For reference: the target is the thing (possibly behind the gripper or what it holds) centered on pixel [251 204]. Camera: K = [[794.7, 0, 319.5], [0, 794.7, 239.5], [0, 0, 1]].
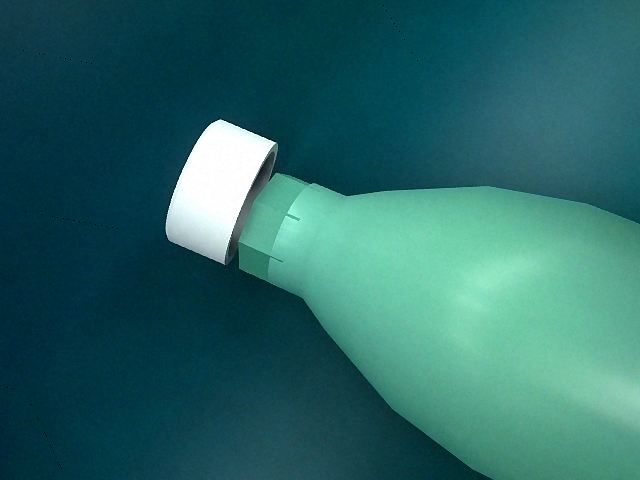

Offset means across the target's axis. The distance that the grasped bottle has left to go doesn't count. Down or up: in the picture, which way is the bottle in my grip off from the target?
down
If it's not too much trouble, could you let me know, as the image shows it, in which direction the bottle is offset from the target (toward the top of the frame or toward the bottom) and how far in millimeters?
Toward the bottom of the frame, 2 mm
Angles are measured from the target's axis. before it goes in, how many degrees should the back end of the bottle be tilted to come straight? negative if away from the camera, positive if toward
-13.4°
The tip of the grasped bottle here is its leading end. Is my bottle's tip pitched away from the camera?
Yes.
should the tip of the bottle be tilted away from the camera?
no
